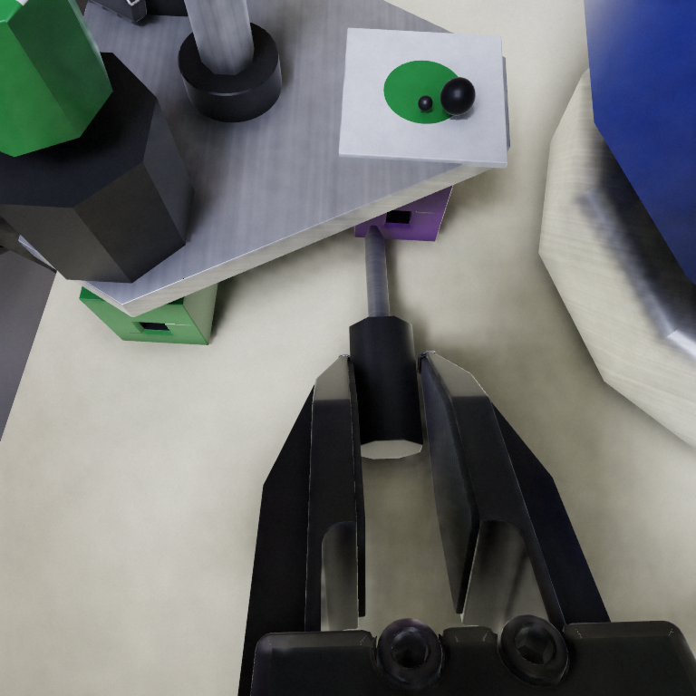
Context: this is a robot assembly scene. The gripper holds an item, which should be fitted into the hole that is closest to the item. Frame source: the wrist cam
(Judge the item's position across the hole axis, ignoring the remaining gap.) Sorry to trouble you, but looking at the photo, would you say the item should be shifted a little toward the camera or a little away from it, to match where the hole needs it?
away
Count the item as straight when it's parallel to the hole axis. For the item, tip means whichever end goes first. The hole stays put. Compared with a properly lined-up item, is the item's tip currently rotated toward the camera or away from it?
The tip is rotated 6° away from the camera.
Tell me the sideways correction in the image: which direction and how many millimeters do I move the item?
Right, 6 mm
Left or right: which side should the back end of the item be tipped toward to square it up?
Left
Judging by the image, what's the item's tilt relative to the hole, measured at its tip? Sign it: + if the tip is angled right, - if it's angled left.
-6°
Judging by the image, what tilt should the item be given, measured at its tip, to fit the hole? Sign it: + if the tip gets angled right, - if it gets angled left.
6°
